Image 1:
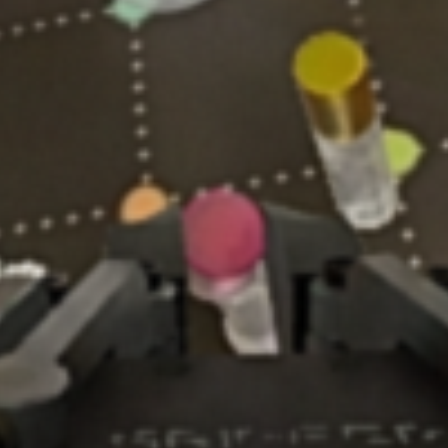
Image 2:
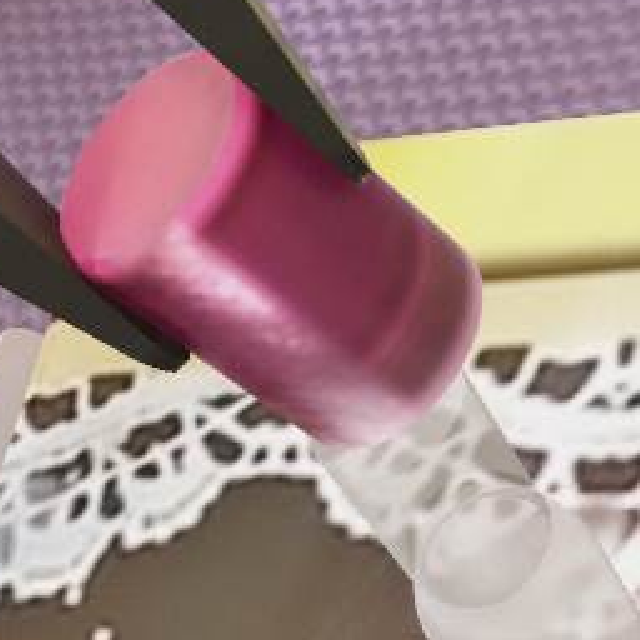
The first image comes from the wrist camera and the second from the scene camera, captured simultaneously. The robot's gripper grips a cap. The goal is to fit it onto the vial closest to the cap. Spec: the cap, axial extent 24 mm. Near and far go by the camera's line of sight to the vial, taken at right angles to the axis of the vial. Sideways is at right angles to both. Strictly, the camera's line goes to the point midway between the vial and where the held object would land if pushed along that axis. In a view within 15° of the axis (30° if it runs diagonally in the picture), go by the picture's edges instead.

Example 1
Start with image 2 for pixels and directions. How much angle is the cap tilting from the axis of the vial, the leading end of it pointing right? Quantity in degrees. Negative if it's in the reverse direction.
15
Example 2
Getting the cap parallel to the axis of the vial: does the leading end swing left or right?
Left
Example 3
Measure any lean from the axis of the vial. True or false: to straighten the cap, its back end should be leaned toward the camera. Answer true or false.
true
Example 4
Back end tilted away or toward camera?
away
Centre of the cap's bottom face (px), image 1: (217, 259)
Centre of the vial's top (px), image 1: (236, 274)
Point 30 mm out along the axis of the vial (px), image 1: (204, 213)
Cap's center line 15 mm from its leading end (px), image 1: (220, 242)
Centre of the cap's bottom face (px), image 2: (387, 342)
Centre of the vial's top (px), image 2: (383, 401)
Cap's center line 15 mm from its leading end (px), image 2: (240, 228)
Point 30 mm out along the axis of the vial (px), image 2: (201, 141)
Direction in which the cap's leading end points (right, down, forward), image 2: [0.62, 0.46, 0.63]
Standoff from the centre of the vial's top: 6 mm
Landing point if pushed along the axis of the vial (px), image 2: (418, 390)
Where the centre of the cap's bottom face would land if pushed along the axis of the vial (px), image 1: (223, 271)
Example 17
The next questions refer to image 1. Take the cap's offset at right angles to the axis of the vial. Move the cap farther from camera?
No
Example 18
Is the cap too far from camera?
Yes
